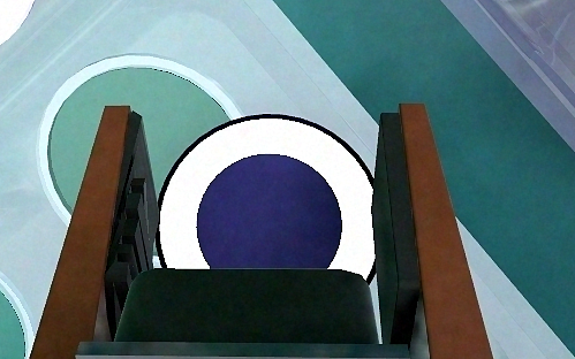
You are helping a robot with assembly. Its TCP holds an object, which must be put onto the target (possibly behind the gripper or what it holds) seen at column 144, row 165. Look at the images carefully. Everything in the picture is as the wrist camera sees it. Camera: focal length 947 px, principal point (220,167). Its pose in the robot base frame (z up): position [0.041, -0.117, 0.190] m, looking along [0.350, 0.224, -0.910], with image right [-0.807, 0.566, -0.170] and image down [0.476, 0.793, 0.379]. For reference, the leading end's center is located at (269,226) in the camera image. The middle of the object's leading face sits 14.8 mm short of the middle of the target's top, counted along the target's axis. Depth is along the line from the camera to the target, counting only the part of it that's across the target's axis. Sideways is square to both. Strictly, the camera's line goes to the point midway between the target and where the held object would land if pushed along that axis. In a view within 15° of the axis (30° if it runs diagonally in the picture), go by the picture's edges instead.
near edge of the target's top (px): (186,65)
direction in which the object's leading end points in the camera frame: [0.07, 0.21, 0.97]
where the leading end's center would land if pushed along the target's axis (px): (278,194)
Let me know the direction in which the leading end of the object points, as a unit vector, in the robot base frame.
[0.39, 0.43, -0.82]
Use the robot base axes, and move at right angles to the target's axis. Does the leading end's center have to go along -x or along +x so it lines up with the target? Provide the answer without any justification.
+x
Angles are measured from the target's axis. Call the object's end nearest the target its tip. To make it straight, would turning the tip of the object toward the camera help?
Yes
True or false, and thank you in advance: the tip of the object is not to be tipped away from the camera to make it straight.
True
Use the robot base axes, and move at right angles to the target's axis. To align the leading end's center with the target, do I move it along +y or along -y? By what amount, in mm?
19.6 mm -y
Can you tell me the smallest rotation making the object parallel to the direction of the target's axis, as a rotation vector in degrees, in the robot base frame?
[-26, 24, 0]
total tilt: 35 degrees
